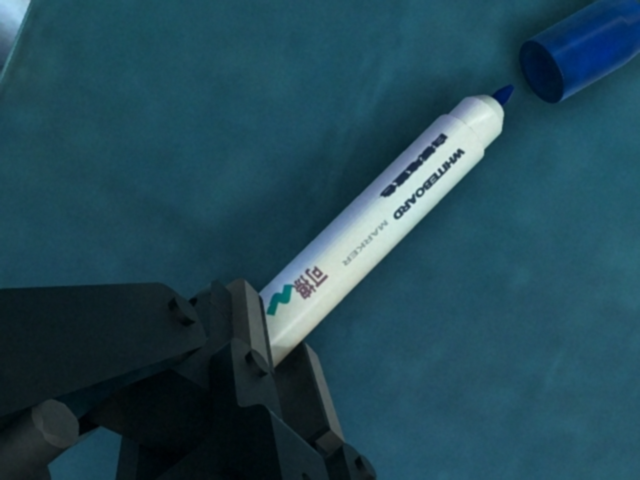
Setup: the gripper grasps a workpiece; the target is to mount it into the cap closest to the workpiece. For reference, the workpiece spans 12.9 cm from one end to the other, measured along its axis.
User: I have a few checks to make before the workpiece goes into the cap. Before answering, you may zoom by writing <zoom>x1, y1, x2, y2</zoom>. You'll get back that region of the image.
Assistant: <zoom>390, 0, 600, 210</zoom>
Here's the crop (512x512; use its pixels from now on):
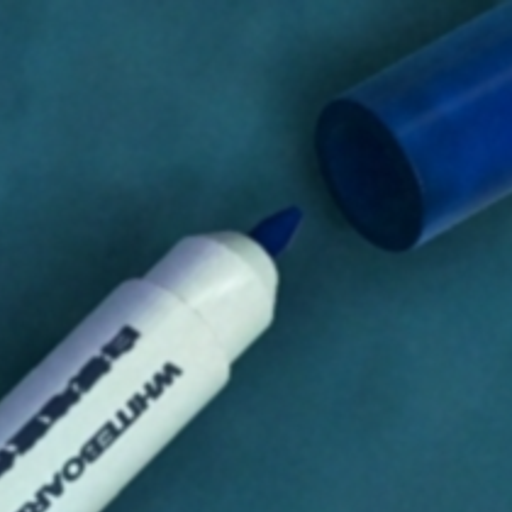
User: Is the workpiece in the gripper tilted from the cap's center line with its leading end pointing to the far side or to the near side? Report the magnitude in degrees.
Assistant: far side, 7.0°
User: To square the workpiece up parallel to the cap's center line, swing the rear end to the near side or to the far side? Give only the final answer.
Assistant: far side
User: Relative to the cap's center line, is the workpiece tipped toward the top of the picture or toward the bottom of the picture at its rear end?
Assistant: down
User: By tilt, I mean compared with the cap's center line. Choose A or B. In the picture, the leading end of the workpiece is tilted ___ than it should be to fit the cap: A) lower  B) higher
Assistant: B
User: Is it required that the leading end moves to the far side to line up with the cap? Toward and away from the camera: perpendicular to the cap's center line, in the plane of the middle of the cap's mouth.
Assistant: yes
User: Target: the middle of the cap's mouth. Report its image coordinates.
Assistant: (365, 178)
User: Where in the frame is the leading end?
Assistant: (295, 212)
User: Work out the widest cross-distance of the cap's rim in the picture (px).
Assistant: 121 px
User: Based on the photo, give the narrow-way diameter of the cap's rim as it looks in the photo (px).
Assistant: 62 px
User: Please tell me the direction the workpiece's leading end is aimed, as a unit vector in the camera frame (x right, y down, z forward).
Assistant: [0.71, -0.69, 0.15]
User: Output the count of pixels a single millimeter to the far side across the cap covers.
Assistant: 4.5
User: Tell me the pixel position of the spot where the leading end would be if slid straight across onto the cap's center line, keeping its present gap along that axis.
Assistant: (280, 226)
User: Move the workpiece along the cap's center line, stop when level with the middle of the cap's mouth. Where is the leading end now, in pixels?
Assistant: (383, 162)
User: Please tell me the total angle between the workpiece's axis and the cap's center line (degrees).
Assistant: 15.5°
